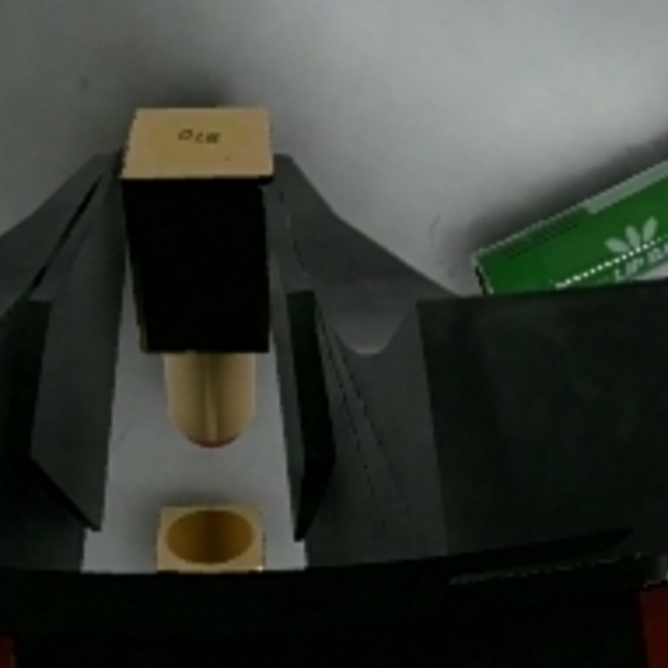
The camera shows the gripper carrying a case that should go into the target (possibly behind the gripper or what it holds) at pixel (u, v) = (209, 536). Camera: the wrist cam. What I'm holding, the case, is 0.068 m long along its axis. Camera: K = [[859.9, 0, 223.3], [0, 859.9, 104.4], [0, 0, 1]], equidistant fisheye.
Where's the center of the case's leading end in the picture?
x=212, y=427

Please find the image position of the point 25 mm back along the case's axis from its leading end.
x=208, y=339

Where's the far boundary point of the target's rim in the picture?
x=208, y=509

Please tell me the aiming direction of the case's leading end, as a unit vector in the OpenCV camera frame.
[0.03, 0.89, 0.45]

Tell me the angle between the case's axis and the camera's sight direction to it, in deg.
41.8 degrees

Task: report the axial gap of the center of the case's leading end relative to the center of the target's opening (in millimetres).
27.3 mm

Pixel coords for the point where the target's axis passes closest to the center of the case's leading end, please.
x=202, y=435

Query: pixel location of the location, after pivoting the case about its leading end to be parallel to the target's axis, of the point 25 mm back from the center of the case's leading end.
x=206, y=320

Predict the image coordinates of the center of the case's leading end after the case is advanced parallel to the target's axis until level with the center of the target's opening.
x=219, y=527

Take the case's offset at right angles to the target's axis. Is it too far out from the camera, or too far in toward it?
Too far out from the camera, 2.9 mm.

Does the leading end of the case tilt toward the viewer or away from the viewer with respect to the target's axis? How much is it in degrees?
away, 14.8 degrees

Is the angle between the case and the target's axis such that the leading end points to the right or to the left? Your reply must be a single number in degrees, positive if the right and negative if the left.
-0.3
